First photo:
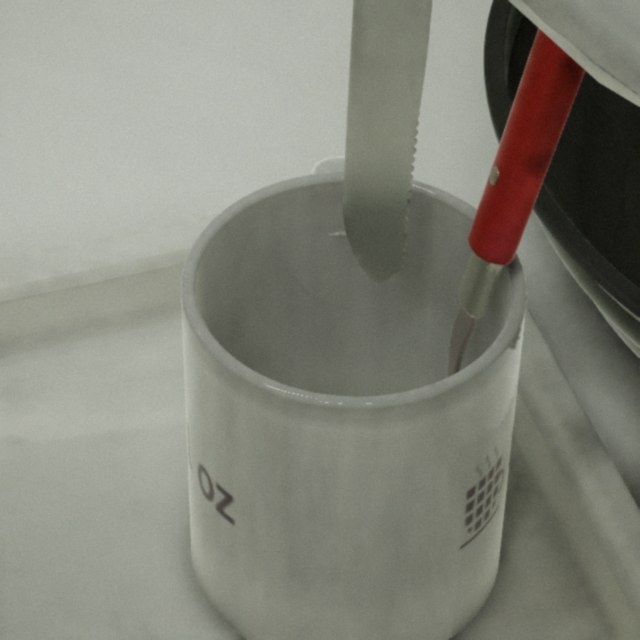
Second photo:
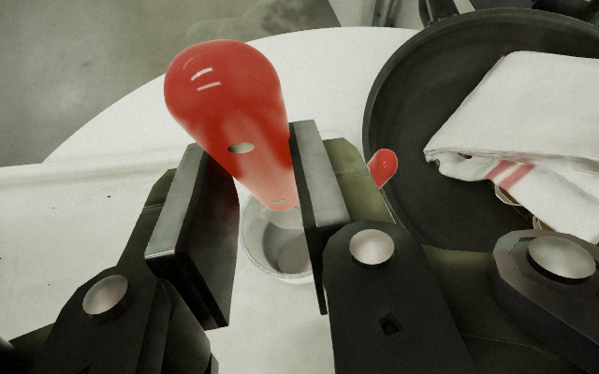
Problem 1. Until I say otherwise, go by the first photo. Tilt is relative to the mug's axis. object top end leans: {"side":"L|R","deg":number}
{"side":"R","deg":2}
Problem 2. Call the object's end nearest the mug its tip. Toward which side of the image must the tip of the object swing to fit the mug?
Right
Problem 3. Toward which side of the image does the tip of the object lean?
Left
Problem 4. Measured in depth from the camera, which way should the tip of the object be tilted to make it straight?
Toward the camera
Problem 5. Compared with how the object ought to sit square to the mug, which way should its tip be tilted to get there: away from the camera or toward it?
Toward it
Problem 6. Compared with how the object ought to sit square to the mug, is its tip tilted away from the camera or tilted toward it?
Away from the camera
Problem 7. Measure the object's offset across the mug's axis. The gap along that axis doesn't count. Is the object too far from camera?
No
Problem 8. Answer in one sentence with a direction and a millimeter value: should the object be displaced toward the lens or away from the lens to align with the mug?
It should be displaced 3 mm away from the lens.
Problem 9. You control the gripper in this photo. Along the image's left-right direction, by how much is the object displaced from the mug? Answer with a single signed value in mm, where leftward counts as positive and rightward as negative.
-6 mm
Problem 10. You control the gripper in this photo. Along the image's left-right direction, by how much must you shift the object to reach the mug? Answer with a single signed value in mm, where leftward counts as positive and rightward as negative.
+6 mm
